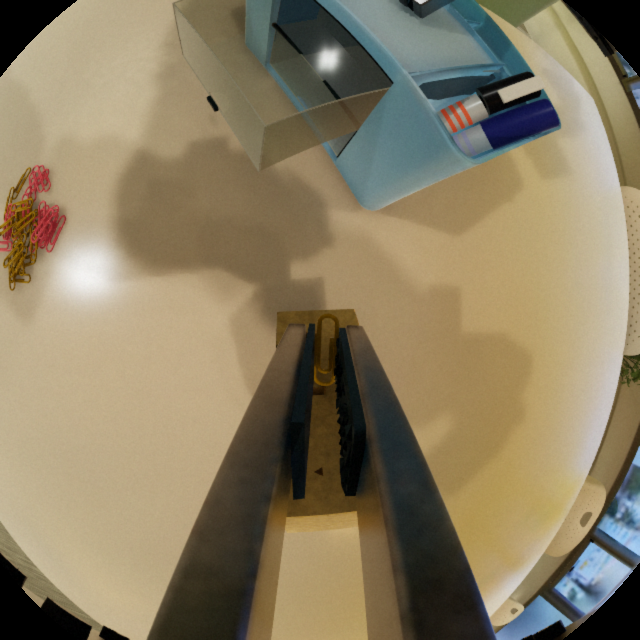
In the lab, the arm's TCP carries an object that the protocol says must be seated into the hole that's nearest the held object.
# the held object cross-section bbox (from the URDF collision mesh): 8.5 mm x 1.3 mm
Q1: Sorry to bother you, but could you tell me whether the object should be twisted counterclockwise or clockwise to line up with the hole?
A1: Counterclockwise
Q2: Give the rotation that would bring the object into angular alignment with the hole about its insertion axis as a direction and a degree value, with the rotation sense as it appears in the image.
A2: anticlockwise 16 deg
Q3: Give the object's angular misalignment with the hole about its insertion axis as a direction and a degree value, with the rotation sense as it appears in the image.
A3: clockwise 16 deg
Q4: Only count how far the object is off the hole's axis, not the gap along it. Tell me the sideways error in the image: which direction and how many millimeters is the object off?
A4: Right, 4.3 mm
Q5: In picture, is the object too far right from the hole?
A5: Yes
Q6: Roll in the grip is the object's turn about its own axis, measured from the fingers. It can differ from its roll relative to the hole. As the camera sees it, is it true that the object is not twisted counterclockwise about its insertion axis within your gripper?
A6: Yes
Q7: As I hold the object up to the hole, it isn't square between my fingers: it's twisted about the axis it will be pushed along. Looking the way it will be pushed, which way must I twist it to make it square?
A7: Counterclockwise
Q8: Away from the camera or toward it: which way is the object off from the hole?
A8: away
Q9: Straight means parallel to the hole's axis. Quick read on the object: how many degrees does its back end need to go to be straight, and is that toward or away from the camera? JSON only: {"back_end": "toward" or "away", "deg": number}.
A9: {"back_end": "toward", "deg": 11}
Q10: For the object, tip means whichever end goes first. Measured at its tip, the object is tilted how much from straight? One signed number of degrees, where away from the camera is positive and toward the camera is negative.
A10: -11°
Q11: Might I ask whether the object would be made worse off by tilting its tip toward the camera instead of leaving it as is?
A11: Yes
